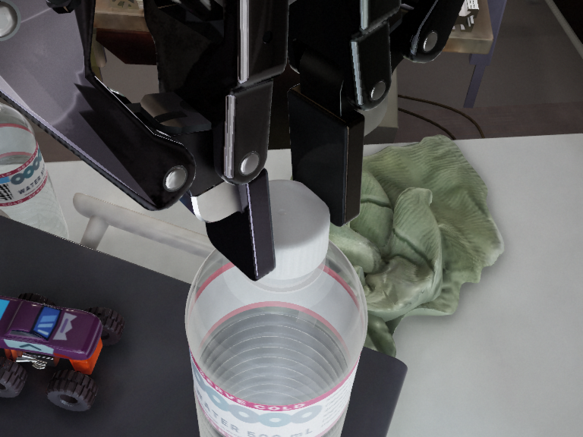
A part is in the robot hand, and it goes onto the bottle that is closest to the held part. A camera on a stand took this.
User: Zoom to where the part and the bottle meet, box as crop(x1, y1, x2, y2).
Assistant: crop(130, 170, 330, 370)
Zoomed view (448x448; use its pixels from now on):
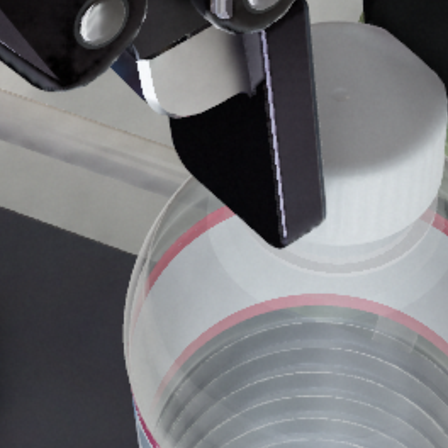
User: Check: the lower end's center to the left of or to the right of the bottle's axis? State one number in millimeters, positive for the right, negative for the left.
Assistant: 0.0
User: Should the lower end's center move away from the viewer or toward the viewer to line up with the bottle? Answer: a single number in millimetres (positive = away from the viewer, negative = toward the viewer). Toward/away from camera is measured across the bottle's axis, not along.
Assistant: +7.1
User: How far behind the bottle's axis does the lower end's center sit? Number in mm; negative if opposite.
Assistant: -7.1
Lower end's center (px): (337, 159)
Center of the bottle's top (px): (336, 186)
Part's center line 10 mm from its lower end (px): (339, 109)
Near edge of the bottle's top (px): (332, 271)
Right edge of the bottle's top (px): (439, 191)
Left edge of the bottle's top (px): (233, 181)
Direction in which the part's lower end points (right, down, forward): [-0.04, 0.66, 0.75]
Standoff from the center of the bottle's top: 14.9 mm
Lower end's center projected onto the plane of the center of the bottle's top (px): (334, 227)
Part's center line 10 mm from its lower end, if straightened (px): (340, 109)
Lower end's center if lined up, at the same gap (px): (339, 117)
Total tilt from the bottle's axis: 1 degree
